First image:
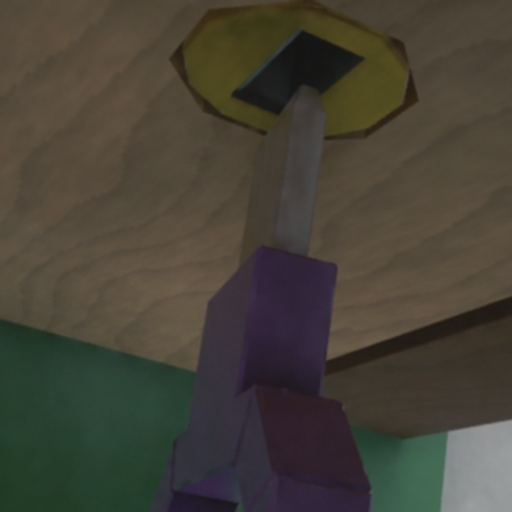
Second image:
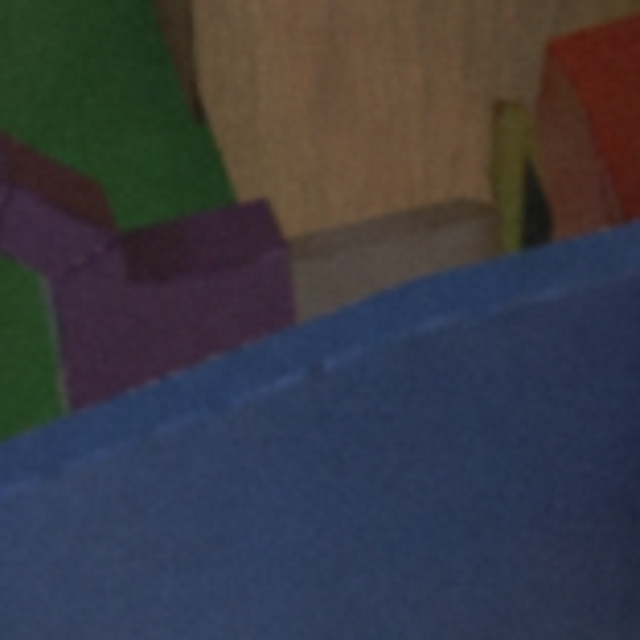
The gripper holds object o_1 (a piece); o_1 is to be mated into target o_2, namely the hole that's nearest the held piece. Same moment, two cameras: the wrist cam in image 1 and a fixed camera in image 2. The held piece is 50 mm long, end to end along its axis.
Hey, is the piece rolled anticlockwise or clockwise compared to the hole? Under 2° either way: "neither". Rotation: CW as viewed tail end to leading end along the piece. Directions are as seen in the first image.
anticlockwise

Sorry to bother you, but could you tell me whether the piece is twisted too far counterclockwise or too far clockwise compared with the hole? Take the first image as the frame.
Counterclockwise

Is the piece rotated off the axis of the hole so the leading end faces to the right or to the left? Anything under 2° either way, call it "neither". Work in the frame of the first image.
neither

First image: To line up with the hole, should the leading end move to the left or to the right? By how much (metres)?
left, 0.0004 m

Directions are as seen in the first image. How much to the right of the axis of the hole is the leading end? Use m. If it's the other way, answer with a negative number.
0.0004

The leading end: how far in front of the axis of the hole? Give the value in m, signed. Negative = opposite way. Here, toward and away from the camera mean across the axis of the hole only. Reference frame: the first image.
-0.0002

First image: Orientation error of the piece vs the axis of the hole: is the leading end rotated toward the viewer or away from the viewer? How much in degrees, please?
away, 1°
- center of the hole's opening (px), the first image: (293, 78)
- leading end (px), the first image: (294, 107)
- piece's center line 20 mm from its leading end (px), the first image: (259, 342)
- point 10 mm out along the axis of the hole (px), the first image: (275, 190)
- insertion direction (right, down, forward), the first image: [0.16, -0.96, 0.24]
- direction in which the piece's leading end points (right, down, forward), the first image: [0.15, -0.96, 0.25]
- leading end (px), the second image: (502, 252)
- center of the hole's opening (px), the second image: (535, 238)
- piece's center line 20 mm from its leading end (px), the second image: (217, 320)
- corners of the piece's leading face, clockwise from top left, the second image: (496, 192), (507, 213), (508, 310), (498, 288)
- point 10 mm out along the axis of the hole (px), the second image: (393, 273)
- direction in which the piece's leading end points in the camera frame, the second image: [0.96, -0.24, 0.11]
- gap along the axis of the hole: 0.0025 m
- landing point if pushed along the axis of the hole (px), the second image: (537, 243)
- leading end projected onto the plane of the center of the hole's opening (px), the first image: (298, 80)
